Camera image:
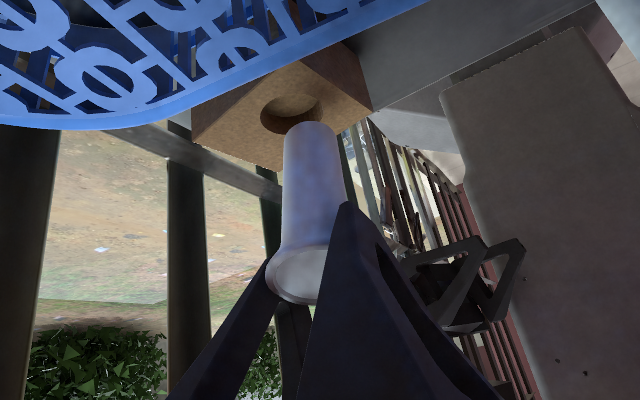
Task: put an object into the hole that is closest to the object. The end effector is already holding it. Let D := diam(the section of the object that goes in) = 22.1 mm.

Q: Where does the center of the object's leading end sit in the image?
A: (310,143)
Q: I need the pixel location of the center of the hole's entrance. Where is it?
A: (292,115)
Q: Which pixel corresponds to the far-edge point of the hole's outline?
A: (296,134)
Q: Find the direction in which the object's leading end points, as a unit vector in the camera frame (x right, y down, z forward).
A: [-0.06, -0.70, 0.71]
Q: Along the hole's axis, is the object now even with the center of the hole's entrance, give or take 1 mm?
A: no
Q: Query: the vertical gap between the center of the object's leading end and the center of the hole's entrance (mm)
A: 17 mm
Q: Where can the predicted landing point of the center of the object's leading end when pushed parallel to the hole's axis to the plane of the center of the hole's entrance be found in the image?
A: (304,110)
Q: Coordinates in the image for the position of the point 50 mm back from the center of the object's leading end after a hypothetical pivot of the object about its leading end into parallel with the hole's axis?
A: (332,259)
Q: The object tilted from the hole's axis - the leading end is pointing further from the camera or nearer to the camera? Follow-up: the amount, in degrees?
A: further, 21°
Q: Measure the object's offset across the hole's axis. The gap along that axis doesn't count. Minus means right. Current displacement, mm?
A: -6 mm
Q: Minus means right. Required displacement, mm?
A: 6 mm
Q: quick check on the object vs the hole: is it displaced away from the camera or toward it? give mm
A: toward the camera, 2 mm
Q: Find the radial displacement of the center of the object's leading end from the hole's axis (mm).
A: 6 mm
